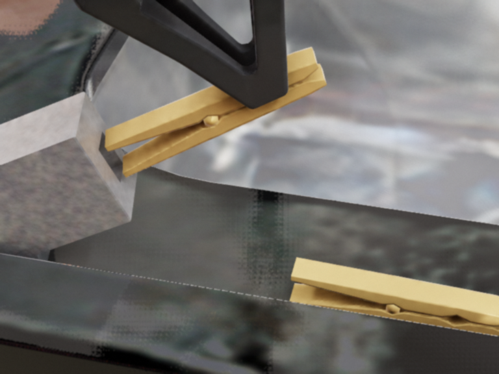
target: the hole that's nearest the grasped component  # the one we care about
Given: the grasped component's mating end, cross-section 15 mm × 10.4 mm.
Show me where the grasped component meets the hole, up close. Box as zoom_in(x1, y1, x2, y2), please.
zoom_in(50, 50, 280, 280)
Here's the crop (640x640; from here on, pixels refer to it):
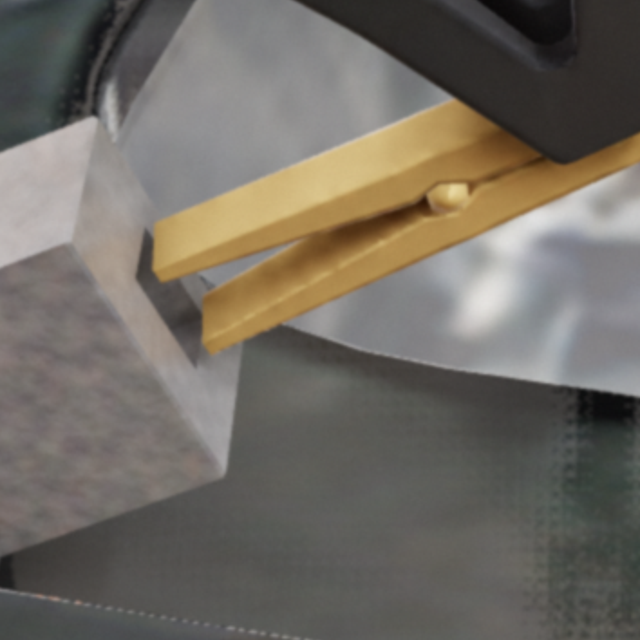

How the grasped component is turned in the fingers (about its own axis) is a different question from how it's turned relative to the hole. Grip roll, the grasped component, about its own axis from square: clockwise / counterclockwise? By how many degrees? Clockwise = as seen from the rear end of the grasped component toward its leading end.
2° counterclockwise

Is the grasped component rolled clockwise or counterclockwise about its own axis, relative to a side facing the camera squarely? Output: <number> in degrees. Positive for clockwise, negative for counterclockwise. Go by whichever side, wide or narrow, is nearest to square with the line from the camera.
-32

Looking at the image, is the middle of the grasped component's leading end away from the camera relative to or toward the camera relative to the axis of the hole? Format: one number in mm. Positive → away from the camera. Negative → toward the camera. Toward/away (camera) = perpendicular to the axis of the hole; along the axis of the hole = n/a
0.3

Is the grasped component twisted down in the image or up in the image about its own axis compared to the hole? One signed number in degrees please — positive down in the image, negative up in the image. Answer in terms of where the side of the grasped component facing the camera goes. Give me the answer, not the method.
1

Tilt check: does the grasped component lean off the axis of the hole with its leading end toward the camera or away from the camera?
toward

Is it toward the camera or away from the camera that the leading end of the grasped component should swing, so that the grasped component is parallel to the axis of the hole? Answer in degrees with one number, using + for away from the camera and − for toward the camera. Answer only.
4

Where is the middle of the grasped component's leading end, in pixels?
(182, 289)

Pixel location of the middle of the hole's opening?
(170, 298)

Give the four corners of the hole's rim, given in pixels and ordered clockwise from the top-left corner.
(144, 226), (204, 317), (196, 370), (135, 278)

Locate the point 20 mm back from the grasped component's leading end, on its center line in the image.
(323, 228)

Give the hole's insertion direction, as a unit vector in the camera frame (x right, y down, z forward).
[-0.91, 0.32, 0.25]

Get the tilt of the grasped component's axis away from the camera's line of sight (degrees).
73

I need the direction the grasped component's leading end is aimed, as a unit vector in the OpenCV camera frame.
[-0.91, 0.38, 0.19]

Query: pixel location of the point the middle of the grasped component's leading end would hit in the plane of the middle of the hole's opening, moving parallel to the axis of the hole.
(169, 294)
